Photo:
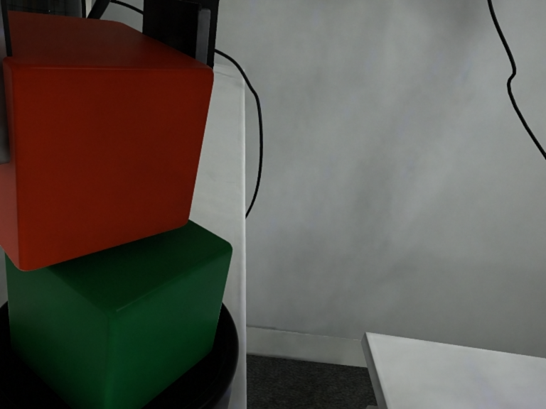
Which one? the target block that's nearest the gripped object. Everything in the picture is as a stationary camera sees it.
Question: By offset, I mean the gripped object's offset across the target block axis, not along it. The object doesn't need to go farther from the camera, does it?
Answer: No, it doesn't.
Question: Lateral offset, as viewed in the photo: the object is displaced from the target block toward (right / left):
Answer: Left
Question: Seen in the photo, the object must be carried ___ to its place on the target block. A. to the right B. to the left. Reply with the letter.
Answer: A
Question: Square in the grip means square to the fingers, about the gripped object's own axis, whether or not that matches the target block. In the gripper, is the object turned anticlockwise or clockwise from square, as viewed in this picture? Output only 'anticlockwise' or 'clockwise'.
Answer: clockwise
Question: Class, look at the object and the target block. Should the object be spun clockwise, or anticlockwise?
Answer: anticlockwise
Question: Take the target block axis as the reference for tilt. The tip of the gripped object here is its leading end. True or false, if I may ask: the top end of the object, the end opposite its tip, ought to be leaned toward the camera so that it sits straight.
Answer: False
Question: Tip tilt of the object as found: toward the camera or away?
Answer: As found, the tip is tilted 2° away from the camera.
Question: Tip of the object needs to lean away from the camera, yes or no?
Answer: No
